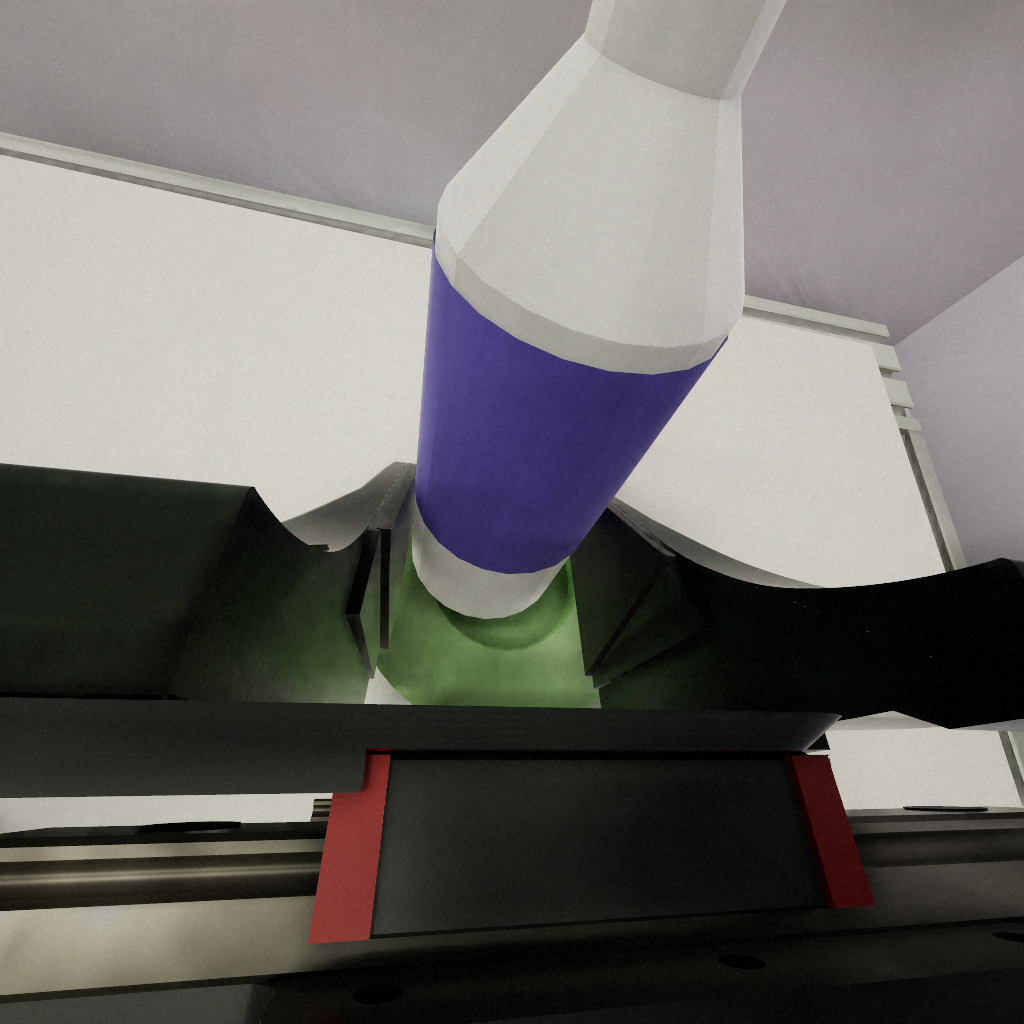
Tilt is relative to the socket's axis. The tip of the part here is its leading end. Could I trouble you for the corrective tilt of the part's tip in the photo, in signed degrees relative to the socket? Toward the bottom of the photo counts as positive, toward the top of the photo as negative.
-11°
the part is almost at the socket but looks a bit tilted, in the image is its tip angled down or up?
its tip is angled down.
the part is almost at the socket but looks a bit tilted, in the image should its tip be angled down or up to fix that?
its tip should be angled up.
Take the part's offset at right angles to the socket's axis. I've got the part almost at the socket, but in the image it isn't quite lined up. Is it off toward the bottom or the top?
top
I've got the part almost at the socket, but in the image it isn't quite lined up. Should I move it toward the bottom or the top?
bottom
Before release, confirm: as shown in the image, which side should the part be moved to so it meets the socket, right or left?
Right
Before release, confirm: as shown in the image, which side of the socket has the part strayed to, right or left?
Left
